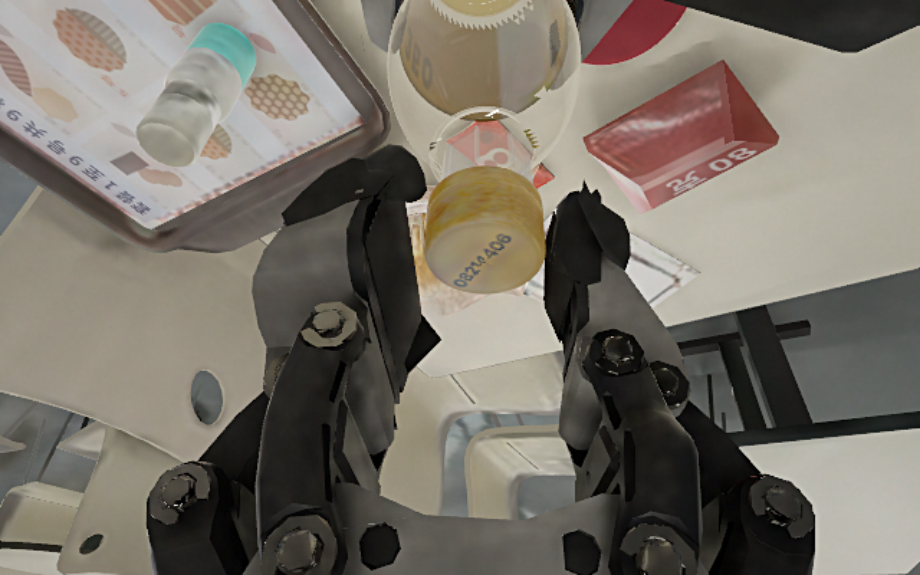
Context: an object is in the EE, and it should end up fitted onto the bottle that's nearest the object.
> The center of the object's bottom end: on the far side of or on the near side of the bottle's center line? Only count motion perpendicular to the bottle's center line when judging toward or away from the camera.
Far side
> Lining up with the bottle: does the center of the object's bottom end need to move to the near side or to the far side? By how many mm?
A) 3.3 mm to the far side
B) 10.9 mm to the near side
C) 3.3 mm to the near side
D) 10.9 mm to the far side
C
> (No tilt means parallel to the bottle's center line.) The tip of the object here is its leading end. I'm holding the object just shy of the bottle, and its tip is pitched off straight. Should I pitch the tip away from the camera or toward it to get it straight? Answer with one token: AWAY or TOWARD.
AWAY
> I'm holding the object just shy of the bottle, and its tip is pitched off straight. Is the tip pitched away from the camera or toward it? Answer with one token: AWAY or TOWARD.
TOWARD
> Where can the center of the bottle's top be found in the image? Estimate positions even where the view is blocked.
(485,196)
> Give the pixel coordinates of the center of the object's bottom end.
(484,209)
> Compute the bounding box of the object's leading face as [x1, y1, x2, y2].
[427, 164, 542, 247]
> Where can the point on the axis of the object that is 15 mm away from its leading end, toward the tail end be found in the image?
(484,254)
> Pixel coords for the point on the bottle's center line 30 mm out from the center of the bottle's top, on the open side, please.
(485,290)
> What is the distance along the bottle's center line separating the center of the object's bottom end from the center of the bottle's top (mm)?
1.2 mm
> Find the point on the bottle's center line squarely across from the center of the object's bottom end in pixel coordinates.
(485,199)
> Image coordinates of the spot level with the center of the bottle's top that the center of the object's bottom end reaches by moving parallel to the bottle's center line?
(484,206)
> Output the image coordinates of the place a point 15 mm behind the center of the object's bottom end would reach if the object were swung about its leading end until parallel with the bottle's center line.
(484,253)
